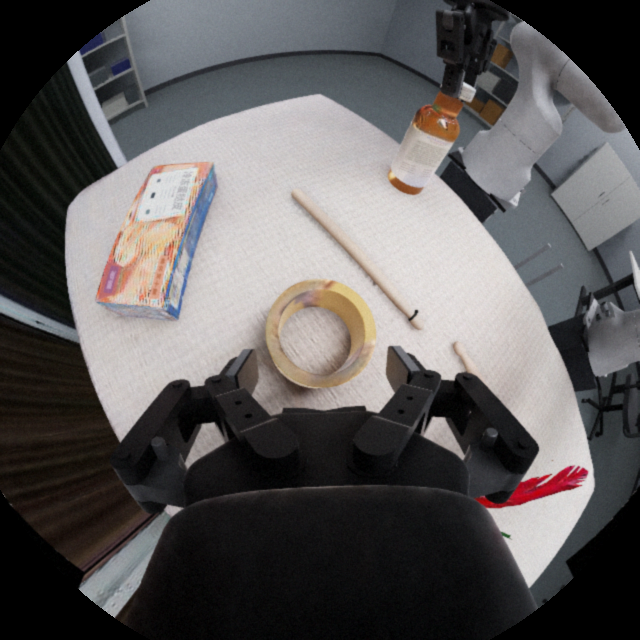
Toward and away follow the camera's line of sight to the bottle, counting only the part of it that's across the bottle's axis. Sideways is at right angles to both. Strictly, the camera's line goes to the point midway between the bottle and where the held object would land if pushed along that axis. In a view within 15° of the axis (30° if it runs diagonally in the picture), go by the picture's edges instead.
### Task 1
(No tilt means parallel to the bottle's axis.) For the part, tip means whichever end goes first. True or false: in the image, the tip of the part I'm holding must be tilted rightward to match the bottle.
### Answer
False
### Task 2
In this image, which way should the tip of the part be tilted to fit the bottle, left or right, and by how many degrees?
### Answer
Left, 4 degrees
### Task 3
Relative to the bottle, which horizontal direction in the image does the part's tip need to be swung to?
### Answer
Left
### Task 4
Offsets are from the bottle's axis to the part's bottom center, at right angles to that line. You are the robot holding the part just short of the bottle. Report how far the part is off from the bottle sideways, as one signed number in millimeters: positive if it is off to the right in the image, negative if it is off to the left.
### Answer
+2.3 mm
